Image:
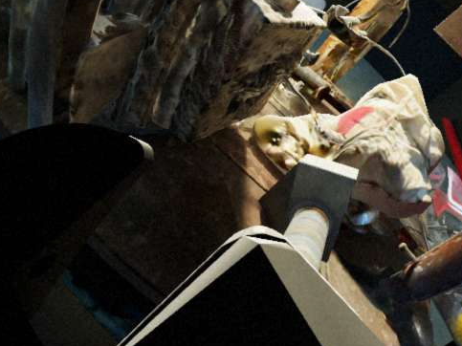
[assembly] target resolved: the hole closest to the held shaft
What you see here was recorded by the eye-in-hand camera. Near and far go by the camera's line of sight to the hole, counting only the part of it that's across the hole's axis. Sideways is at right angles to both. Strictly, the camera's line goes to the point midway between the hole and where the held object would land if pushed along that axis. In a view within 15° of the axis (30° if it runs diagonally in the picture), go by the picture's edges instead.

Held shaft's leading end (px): (310, 223)
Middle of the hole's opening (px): (310, 222)
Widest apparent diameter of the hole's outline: 37 px
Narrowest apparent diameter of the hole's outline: 32 px
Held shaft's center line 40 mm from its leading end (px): (302, 245)
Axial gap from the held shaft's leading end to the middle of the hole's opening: 6 mm
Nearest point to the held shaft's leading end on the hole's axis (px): (308, 225)
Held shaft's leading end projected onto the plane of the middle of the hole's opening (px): (312, 220)
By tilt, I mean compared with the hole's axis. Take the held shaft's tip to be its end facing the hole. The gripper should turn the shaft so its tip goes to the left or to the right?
So the tip goes to the right.
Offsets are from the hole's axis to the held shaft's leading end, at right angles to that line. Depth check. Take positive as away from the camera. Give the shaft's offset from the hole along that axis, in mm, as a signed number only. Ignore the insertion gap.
-2
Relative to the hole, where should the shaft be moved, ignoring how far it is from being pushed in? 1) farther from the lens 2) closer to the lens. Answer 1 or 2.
1
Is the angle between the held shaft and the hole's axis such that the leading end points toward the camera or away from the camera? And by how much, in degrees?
Away, 6 deg
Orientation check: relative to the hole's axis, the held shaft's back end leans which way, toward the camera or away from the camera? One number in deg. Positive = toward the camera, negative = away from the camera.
6
